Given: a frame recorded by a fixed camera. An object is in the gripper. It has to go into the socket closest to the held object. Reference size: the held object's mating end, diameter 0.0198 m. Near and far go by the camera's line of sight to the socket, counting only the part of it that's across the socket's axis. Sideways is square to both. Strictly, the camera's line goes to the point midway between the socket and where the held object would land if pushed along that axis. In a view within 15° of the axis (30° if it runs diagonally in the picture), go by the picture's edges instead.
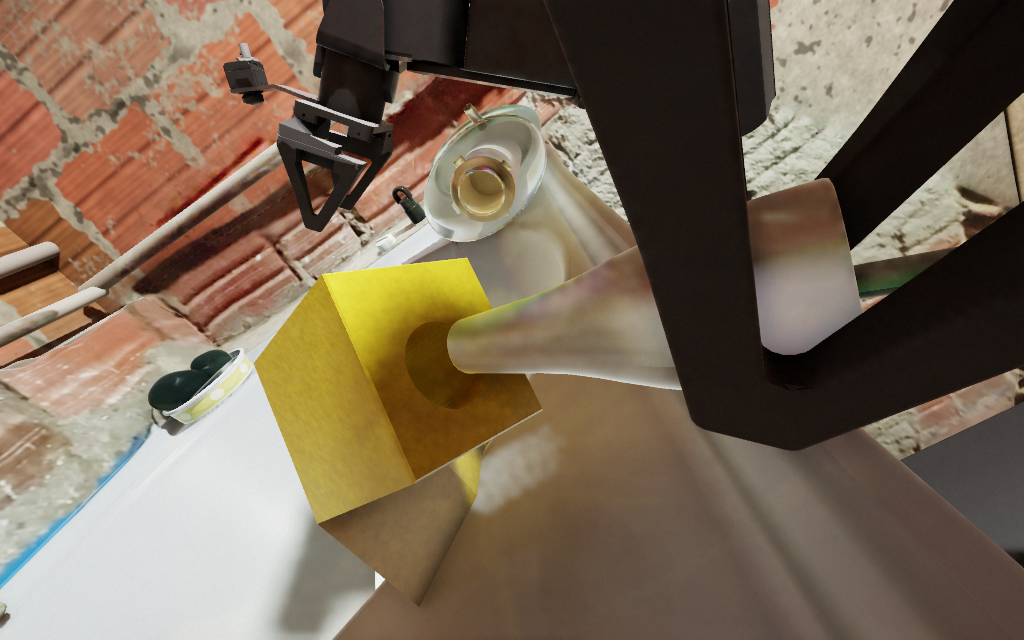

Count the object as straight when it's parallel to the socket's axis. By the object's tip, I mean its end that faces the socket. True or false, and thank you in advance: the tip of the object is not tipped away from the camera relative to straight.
True
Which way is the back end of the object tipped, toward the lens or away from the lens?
Away from the lens
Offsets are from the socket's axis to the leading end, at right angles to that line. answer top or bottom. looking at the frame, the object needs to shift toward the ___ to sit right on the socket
bottom
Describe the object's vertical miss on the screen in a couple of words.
Too far up
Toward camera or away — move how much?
3.1 mm toward the camera.
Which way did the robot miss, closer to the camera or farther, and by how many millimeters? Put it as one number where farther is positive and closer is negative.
+3.1 mm
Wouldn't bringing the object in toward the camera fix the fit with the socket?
Yes
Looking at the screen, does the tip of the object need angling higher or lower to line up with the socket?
Lower
